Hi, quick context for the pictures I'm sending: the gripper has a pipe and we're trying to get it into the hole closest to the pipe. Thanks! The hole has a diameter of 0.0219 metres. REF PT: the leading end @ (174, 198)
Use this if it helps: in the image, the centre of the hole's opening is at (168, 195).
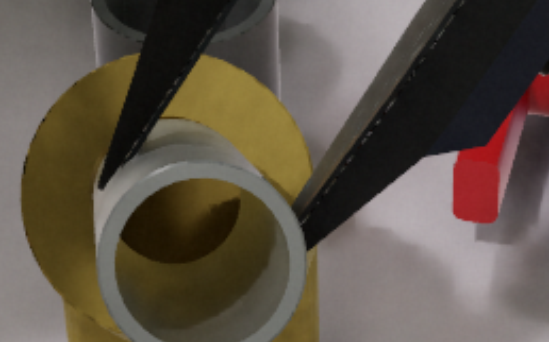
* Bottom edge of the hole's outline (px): (168, 274)
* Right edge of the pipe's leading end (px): (254, 198)
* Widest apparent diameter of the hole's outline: 160 px
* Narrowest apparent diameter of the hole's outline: 157 px
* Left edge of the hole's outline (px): (88, 194)
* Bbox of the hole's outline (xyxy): [88, 116, 248, 273]
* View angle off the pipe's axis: 5°
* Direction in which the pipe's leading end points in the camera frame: [-0.17, -0.14, 0.98]
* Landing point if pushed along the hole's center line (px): (179, 208)
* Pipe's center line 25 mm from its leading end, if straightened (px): (161, 176)
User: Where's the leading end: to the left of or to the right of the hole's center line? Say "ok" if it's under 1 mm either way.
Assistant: Right
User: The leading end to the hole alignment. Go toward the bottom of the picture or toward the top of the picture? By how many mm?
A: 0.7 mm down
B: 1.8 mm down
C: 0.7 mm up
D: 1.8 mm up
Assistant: D
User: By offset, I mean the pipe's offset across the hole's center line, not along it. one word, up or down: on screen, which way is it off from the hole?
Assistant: down
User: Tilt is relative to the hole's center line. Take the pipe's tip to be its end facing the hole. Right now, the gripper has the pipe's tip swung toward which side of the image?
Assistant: Left
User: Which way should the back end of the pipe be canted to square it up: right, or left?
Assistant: It should be canted left.
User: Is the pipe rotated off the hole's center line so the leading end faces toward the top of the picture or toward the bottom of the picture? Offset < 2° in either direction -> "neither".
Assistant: Up
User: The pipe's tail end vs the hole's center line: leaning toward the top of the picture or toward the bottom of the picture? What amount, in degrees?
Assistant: Down, 11°
